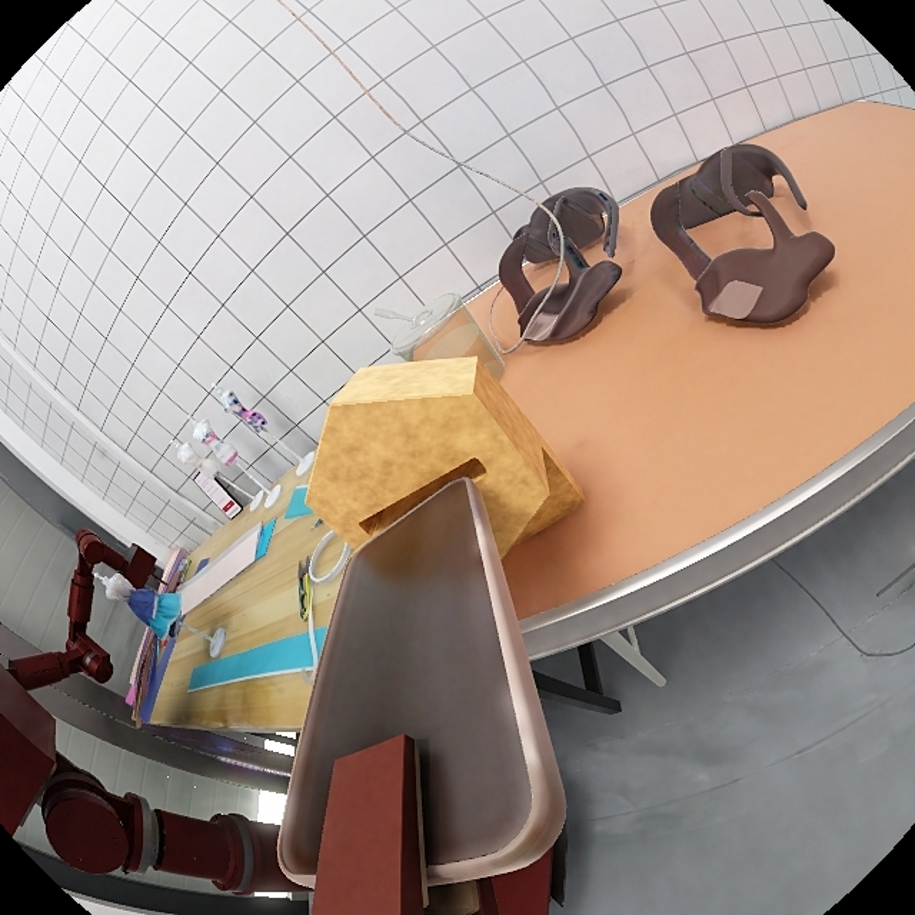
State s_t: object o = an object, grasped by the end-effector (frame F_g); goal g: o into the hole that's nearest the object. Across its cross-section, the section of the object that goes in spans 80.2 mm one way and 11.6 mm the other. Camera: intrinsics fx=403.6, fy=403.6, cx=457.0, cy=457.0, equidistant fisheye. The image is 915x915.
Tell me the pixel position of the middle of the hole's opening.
(418, 501)

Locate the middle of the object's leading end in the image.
(410, 521)

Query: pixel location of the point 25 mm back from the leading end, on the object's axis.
(408, 547)

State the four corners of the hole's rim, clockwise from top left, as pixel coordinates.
(357, 523), (475, 456), (490, 474), (372, 537)

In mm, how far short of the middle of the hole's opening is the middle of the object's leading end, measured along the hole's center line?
10 mm

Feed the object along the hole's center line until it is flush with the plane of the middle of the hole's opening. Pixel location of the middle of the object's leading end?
(413, 509)

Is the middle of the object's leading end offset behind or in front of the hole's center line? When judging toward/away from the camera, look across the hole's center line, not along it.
behind

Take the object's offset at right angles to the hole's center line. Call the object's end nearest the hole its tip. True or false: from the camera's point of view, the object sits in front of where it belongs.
False

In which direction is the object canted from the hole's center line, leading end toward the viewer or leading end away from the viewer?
away

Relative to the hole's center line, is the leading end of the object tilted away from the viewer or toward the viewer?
away

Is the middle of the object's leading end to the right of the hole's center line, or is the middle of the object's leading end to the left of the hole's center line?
left

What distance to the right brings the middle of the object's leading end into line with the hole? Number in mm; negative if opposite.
+1

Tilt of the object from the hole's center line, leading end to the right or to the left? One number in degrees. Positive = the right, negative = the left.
-5

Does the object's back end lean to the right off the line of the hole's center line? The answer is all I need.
yes

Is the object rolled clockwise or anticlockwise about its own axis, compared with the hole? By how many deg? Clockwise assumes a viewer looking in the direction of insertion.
1° anticlockwise

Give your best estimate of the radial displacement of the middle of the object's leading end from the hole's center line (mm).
6
